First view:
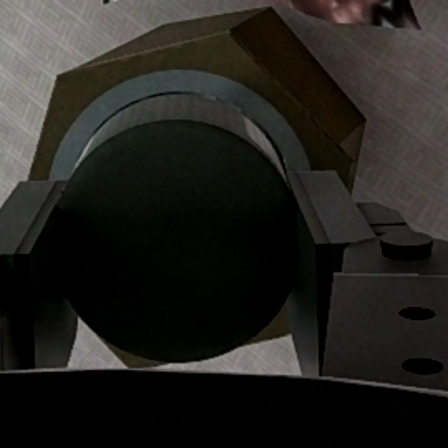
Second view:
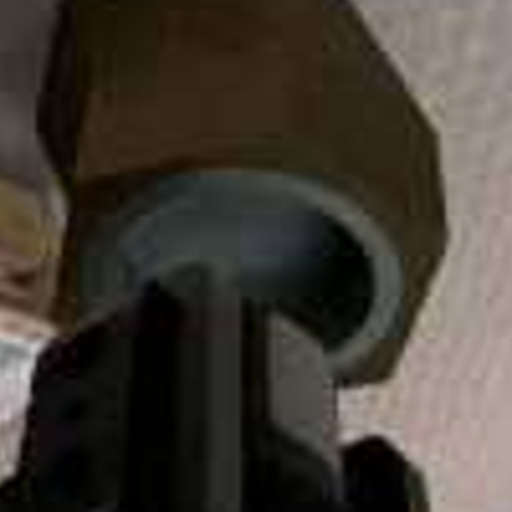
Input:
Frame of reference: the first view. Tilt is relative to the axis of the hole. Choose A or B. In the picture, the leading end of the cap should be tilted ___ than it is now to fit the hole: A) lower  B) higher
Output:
A
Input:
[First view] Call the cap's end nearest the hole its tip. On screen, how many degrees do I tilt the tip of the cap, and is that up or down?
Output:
4°, down
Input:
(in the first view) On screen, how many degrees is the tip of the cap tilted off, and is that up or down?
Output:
4°, up
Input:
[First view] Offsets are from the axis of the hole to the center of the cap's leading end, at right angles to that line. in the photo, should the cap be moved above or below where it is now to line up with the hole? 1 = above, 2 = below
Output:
2
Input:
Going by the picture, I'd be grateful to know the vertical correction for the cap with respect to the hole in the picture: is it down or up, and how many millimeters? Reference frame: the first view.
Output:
Down, 3.4 mm
